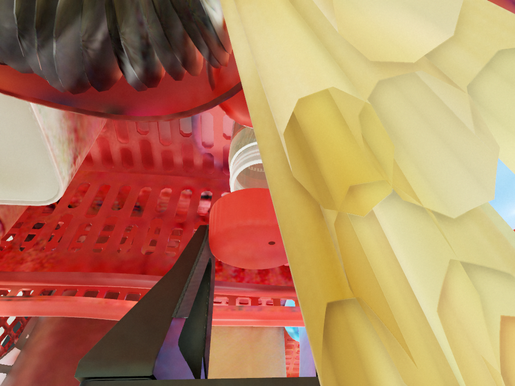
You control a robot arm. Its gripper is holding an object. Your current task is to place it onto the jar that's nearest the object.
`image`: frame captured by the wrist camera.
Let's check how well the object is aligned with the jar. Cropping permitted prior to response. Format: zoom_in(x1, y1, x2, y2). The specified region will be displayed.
zoom_in(180, 170, 320, 310)
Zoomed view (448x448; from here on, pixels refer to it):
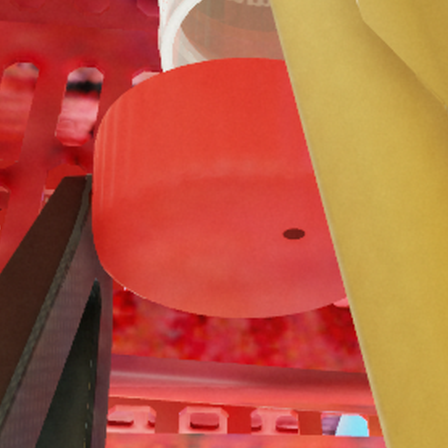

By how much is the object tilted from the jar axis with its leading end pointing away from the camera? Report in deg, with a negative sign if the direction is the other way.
-14

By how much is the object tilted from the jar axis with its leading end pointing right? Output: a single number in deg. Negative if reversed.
-1

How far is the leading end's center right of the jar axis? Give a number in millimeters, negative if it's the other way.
-3

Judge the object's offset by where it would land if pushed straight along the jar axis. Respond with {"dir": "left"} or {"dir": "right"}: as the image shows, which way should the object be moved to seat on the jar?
{"dir": "right"}

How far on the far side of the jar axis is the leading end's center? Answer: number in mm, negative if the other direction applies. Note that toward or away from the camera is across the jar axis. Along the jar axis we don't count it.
0

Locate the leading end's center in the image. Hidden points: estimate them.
[245, 150]

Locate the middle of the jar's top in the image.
[269, 61]

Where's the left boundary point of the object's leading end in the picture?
[95, 150]

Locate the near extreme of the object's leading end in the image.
[245, 56]

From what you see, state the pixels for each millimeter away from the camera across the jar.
5.0

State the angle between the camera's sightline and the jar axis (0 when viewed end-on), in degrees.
37°

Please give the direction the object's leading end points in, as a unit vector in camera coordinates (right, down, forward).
[0.00, -0.79, 0.62]

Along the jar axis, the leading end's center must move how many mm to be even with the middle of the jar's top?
22 mm

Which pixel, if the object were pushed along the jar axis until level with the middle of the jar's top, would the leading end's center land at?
[247, 59]

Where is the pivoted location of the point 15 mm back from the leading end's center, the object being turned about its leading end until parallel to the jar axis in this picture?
[244, 224]

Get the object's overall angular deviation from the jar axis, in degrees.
14°
